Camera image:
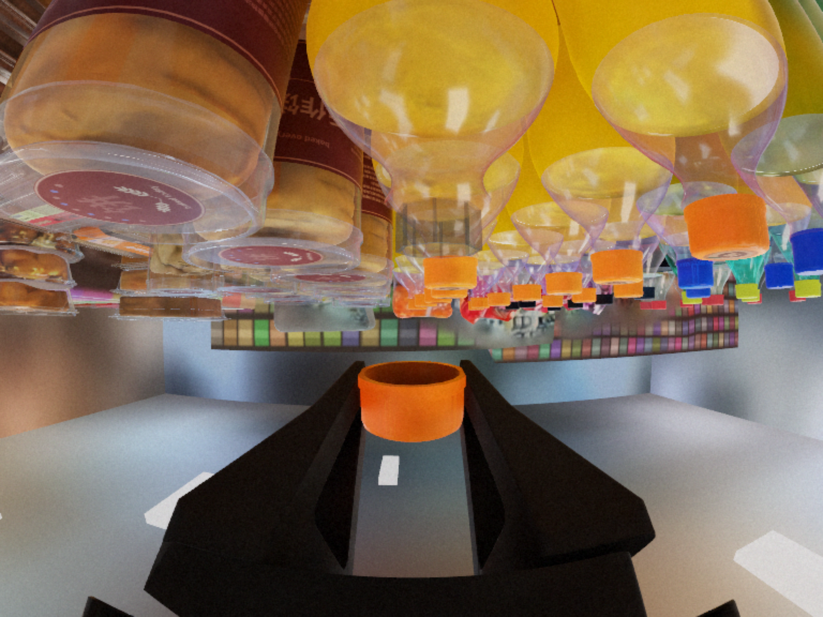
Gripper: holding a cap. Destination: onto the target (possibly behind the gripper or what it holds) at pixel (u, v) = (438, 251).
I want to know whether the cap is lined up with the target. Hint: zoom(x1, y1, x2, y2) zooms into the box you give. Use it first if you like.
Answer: zoom(290, 190, 550, 450)
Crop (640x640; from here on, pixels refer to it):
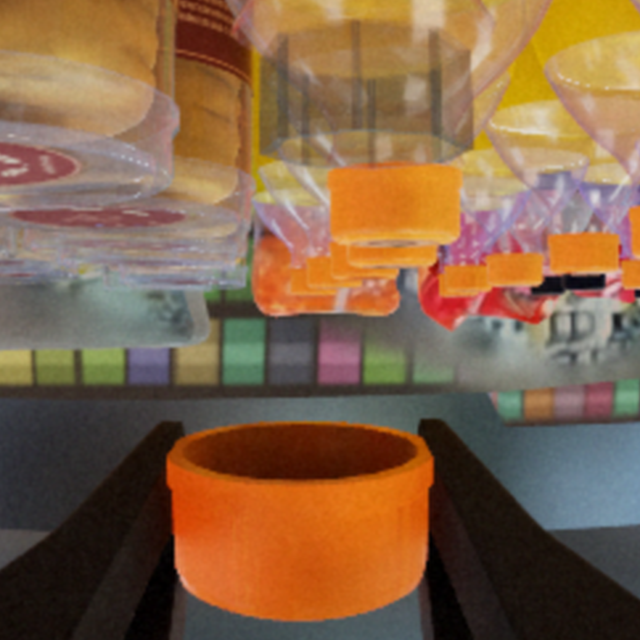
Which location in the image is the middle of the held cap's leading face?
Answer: (300, 448)
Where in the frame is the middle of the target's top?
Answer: (365, 151)
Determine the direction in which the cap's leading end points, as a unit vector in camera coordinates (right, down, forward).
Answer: [-0.01, -1.00, -0.07]
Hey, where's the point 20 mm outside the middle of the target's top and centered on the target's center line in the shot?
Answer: (367, 315)
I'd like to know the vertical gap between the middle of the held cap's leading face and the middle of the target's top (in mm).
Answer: 36
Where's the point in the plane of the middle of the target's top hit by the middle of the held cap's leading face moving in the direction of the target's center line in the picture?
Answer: (299, 147)
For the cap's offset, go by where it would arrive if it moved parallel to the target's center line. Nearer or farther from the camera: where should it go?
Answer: farther
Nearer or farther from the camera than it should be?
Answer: nearer
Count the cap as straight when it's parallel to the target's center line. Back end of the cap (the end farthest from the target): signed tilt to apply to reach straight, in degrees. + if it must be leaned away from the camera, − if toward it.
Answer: -6.0°
